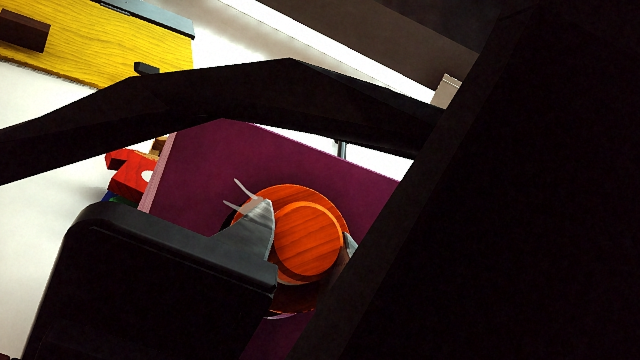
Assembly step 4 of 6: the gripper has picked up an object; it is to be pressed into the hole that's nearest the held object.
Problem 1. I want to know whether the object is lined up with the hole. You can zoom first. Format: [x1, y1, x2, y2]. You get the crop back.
[190, 130, 400, 340]
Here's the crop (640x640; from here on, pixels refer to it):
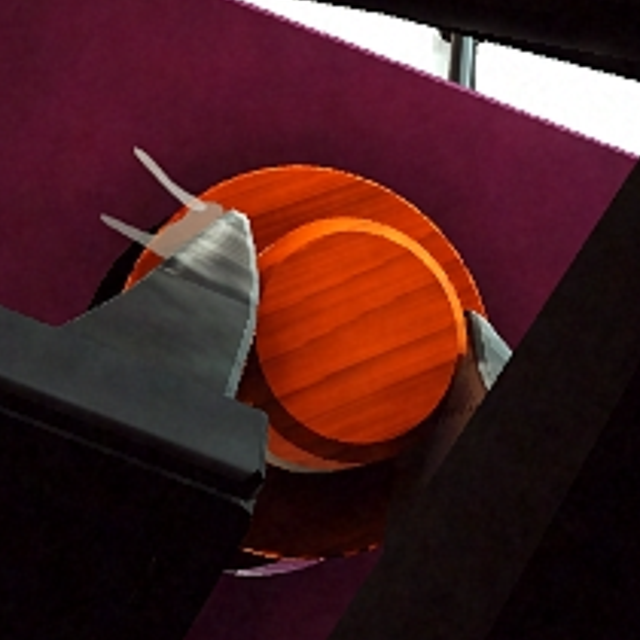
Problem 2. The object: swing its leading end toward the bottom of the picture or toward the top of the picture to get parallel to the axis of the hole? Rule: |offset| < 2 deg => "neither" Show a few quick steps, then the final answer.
Leading end at (303, 361)
10 mm back along its center line: (336, 345)
If it were straight, that would be at (342, 353)
The difference has a component of 8.4 px toward the top of the picture
At about 11.5 px/mm, that's 8.4 / 11.5 = 0.7 mm
Its rear end leans asin(0.7 / 10) = 4° that way, so its leading end points toward the bottom of the picture
Final answer: Up
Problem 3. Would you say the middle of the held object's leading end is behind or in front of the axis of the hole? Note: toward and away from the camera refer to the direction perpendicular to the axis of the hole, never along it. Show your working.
Leading end at (303, 361), hole at (259, 381)
Gap along the axis ≈ 10.1 mm
Pushed straight in, it lands at (267, 368)
Its miss has a component of 9.8 px away from the viewer
Scale that way ≈ 9.68 px/mm
Offset = 9.8 / 9.68 = 1.0 mm
Final answer: Behind
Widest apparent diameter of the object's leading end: 390 px
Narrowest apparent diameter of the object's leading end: 367 px
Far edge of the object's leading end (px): (476, 327)
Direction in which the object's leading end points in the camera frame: [-0.34, 0.25, 0.91]
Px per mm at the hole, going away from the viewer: 9.7
